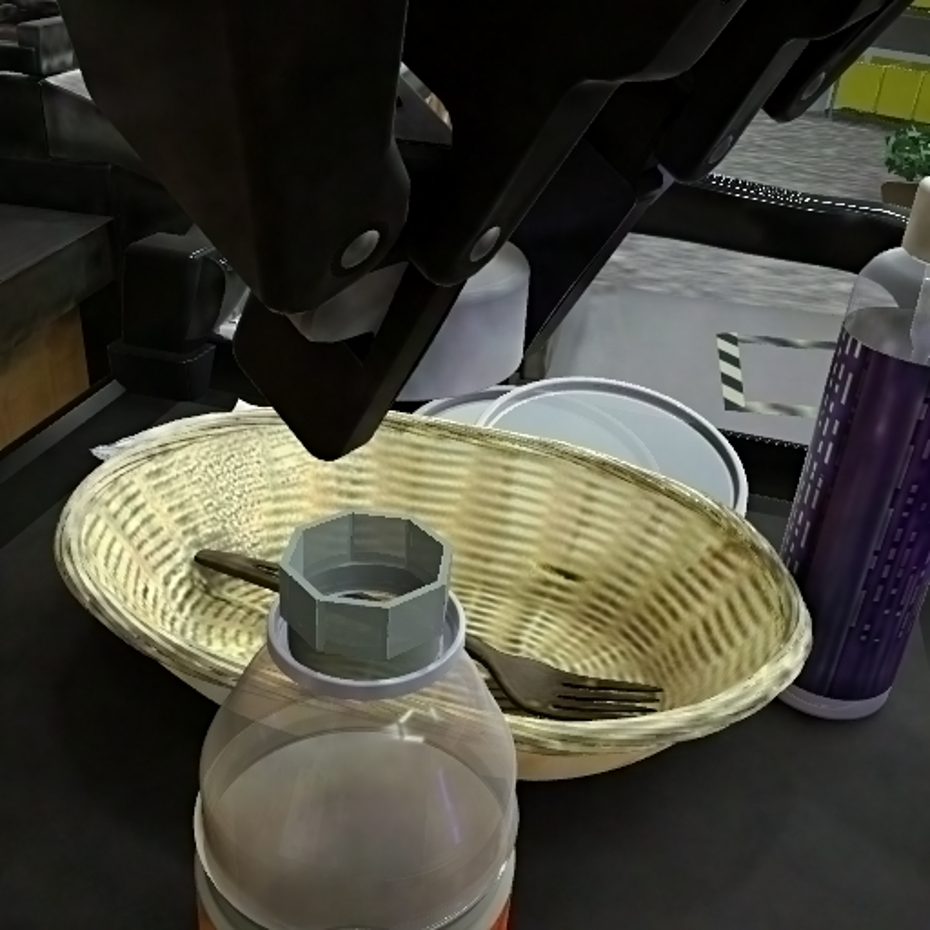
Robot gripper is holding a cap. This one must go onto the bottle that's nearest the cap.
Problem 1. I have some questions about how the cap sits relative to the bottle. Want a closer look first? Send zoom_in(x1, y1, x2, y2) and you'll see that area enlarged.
zoom_in(100, 120, 680, 700)
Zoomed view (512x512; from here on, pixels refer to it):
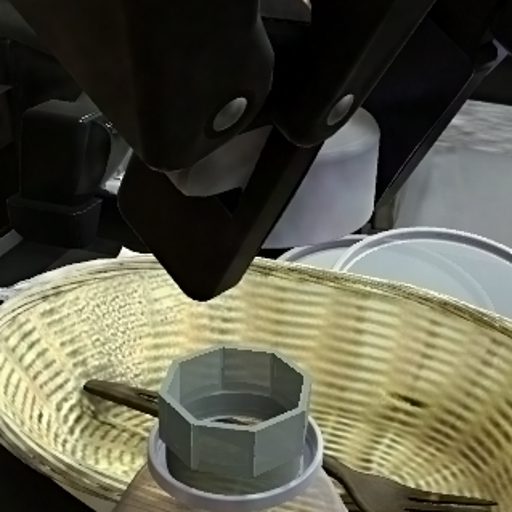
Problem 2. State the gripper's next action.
Move the cap 4 mm to the left and 4 mm further from the camera. Then push it straight on.
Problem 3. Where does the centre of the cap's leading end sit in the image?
[266, 200]
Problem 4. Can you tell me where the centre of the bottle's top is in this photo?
[236, 383]
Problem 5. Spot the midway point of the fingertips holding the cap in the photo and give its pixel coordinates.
[259, 210]
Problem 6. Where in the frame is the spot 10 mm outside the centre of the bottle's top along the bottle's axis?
[237, 337]
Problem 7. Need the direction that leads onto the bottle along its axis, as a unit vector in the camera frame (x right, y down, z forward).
[-0.07, 0.86, 0.50]
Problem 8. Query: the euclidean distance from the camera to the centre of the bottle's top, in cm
16.5 cm
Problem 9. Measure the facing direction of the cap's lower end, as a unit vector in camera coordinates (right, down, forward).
[-0.06, 0.86, 0.51]
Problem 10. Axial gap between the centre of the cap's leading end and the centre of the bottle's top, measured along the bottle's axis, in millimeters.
38 mm
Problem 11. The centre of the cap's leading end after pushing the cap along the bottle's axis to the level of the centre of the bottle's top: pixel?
[259, 396]
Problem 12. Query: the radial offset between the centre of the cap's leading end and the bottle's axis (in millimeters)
6
